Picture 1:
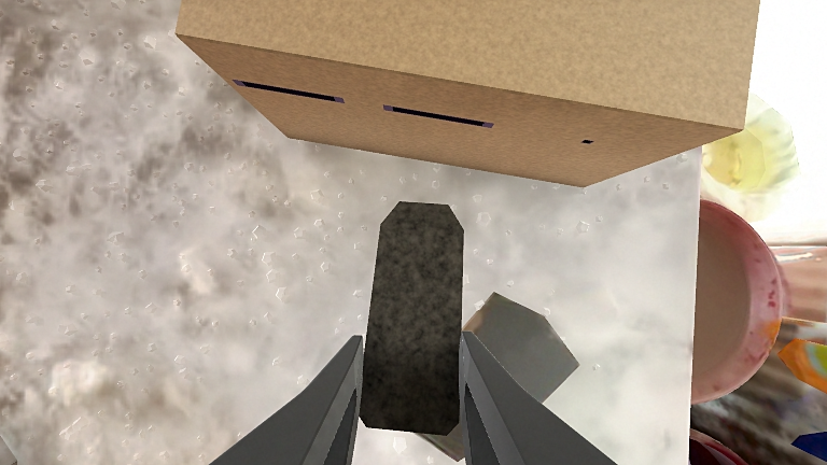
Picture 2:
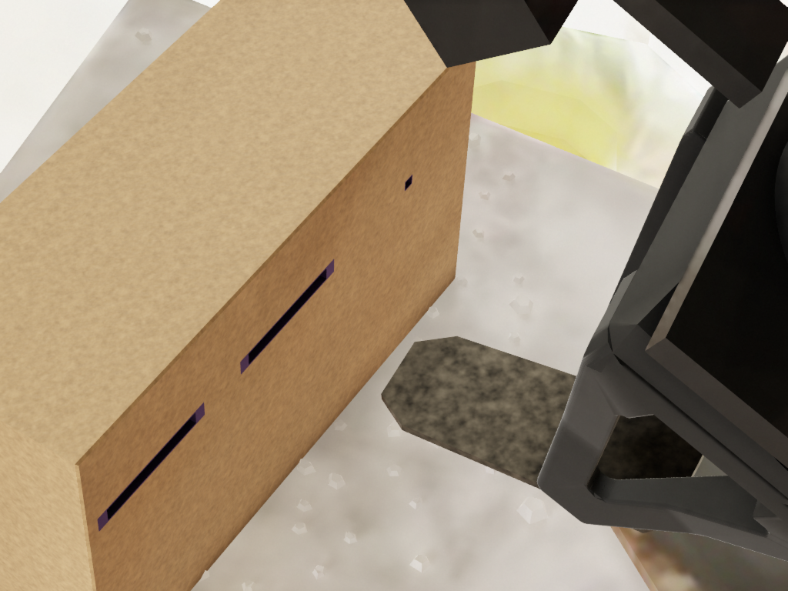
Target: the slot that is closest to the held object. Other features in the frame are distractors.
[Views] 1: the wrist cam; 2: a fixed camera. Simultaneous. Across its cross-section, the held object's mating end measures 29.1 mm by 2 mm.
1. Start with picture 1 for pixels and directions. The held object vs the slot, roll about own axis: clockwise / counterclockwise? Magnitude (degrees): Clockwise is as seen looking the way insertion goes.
4 degrees counterclockwise
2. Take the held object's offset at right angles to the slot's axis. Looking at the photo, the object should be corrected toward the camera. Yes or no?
No
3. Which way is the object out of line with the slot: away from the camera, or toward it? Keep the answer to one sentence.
It is out of line toward the camera.
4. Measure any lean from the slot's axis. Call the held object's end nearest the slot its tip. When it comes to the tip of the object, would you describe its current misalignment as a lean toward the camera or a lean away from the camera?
Away
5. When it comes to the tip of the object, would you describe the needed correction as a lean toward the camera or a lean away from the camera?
Toward
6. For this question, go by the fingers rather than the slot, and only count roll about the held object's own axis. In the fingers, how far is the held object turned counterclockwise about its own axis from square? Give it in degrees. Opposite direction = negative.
3
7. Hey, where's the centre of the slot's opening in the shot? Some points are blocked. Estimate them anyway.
[438, 116]
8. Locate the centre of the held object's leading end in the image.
[423, 203]
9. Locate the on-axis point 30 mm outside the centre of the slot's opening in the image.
[423, 204]
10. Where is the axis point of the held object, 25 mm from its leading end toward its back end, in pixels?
[418, 280]
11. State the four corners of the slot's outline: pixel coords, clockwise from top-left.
[392, 106], [484, 122], [482, 126], [393, 111]
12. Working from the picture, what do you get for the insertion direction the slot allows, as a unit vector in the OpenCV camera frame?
[0.17, -0.99, 0.05]
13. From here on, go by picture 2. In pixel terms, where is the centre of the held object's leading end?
[398, 370]
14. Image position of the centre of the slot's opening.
[288, 315]
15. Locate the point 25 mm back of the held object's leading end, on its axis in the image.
[498, 408]
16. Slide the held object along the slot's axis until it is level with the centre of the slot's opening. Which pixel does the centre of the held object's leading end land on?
[288, 311]
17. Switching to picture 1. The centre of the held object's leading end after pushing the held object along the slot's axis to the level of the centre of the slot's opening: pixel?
[438, 114]
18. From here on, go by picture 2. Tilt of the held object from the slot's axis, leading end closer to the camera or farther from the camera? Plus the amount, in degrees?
2 degrees farther
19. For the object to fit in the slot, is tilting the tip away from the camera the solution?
No
